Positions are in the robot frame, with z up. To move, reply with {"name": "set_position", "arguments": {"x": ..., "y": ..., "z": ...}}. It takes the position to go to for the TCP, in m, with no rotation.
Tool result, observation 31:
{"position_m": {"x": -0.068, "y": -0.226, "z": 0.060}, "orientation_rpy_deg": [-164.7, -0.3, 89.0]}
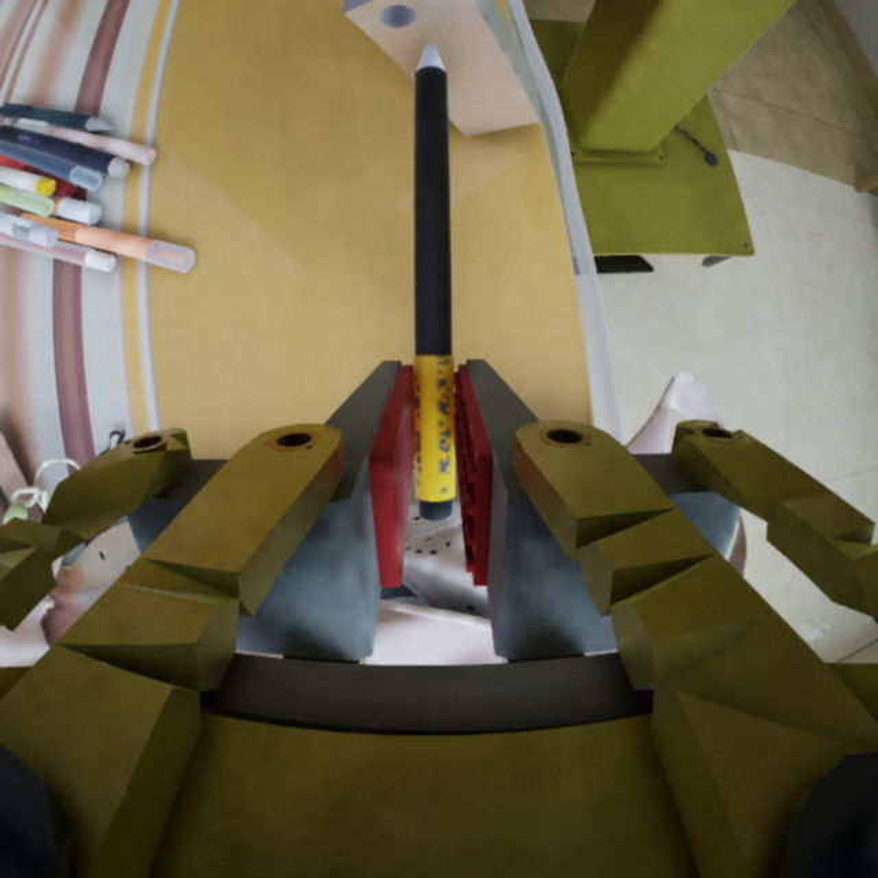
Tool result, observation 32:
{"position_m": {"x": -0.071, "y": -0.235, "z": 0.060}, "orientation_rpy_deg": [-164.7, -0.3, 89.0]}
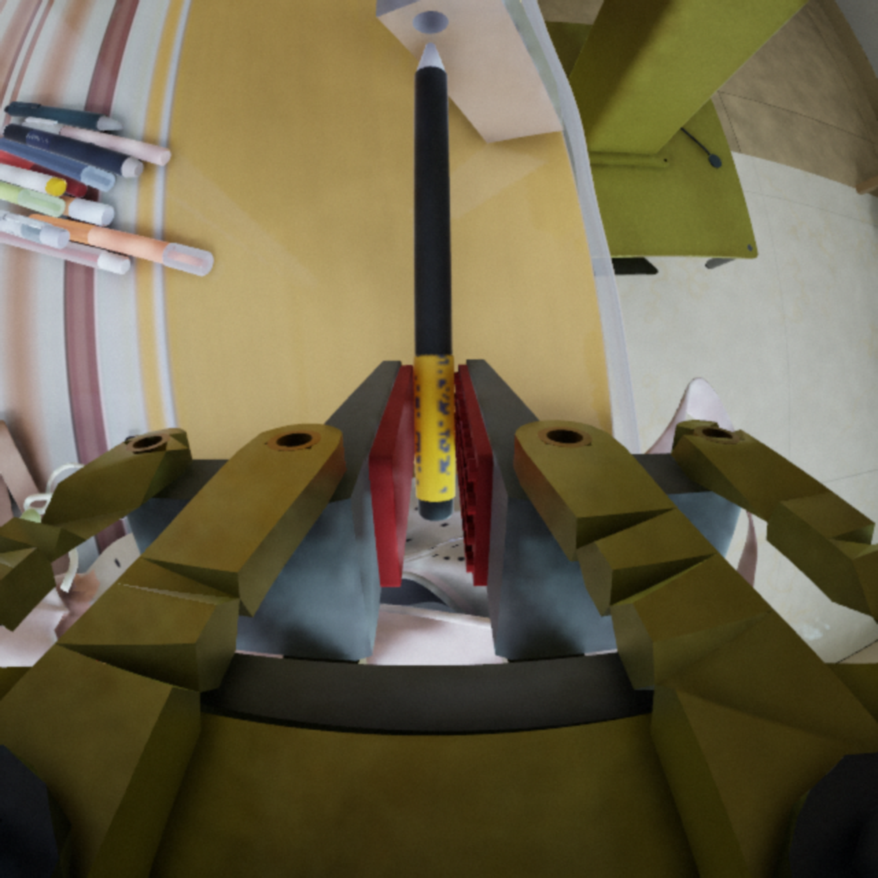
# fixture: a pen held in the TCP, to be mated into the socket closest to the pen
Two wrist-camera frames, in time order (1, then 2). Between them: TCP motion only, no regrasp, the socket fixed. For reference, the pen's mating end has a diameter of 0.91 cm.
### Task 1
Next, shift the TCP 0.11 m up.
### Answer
{"name": "set_position", "arguments": {"x": -0.071, "y": -0.235, "z": 0.170}}
